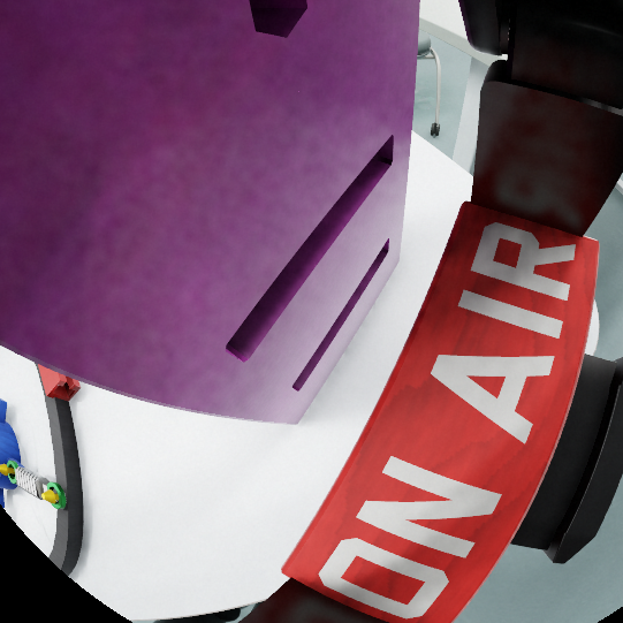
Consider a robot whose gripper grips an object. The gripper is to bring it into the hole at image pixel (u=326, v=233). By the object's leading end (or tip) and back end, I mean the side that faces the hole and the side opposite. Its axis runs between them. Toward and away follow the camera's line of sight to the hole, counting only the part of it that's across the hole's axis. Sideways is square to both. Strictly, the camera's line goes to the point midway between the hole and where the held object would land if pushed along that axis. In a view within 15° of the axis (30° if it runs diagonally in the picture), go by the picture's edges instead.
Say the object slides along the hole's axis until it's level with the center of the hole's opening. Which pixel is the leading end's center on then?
(240, 304)
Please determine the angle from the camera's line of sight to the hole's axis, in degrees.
66 deg
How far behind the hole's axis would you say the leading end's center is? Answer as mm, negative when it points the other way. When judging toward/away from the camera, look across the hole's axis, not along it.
-20
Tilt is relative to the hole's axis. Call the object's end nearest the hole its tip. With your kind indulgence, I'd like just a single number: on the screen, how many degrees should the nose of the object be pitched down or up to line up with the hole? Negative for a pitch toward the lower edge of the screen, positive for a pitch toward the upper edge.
+5°
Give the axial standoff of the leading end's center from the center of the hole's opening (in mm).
31 mm
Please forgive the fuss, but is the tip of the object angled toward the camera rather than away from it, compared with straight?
No
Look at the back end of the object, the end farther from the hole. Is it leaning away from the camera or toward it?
Toward it
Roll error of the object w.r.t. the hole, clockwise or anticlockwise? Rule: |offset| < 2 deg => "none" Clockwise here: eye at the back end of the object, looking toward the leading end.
anticlockwise
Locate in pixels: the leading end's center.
(386, 393)
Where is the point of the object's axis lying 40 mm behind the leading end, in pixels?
(602, 461)
